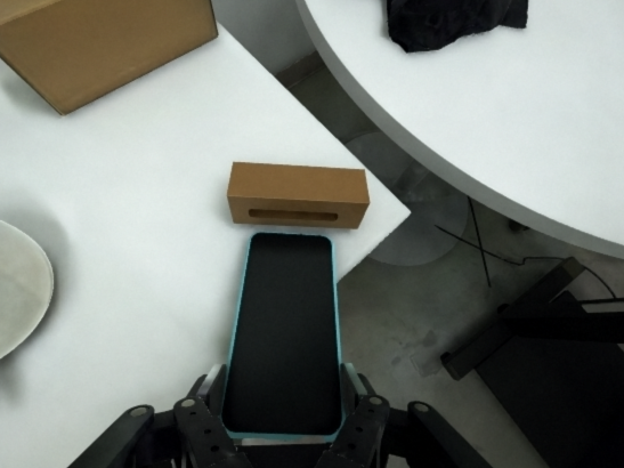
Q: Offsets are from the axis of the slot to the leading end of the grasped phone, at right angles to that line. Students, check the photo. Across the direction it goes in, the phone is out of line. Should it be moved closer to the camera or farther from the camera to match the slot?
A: Closer
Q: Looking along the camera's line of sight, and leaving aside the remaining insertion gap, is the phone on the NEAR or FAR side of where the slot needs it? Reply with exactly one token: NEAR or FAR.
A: FAR
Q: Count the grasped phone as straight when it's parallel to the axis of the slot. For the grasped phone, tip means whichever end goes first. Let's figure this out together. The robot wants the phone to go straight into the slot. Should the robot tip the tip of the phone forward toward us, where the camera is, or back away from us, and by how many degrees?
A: Forward toward us, 5 degrees.
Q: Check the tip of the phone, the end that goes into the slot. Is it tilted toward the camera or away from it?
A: Away from it
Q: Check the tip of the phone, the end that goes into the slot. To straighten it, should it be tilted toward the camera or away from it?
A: Toward the camera
